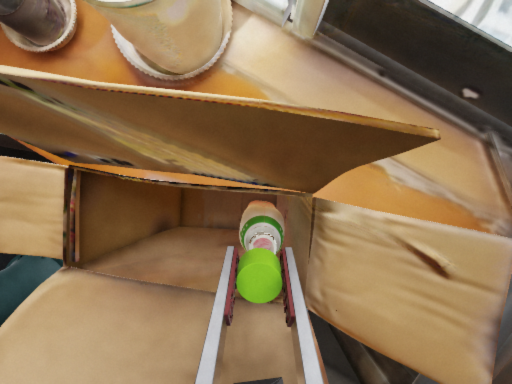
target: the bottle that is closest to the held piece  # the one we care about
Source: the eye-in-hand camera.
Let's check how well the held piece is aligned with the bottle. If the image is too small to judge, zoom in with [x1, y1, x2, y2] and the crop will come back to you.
[190, 210, 290, 310]
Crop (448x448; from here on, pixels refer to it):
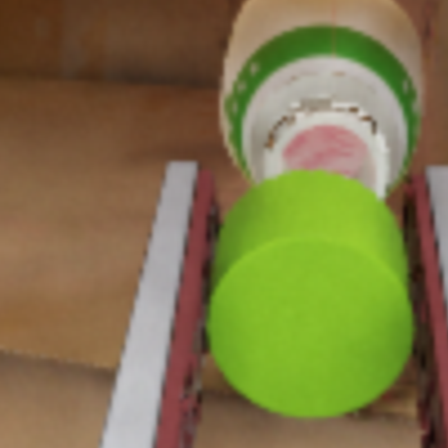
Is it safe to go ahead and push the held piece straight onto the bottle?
Not yet. Swing the held piece's tail end 8.1 degrees to the near side, pivoting on its leading end. Move the held piece 3.5 mm right and 3.1 mm to the near side. Then slide it straight on.
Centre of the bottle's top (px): [326, 174]
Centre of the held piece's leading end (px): [310, 256]
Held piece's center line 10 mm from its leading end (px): [310, 299]
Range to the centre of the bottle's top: 15.0 cm
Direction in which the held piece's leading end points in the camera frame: [0.02, -0.17, 0.99]
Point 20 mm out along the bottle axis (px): [329, 219]
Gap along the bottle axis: 26.4 mm
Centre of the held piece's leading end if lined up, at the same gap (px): [330, 237]
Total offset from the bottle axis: 4.7 mm
